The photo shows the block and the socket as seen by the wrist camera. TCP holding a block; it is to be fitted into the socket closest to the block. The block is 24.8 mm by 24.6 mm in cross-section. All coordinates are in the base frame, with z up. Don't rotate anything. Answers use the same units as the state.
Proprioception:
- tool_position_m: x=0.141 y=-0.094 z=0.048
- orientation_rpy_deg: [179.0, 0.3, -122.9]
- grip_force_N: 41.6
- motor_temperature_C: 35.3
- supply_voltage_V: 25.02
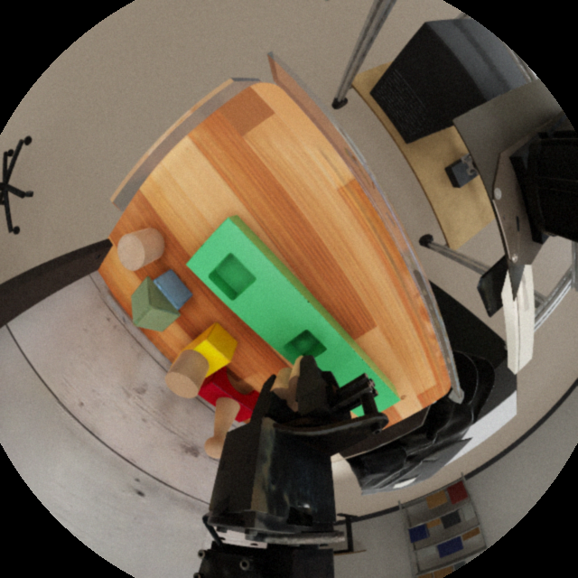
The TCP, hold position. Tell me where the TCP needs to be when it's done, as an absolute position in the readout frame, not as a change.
x=0.141 y=-0.094 z=0.048
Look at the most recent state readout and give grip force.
41.6 N
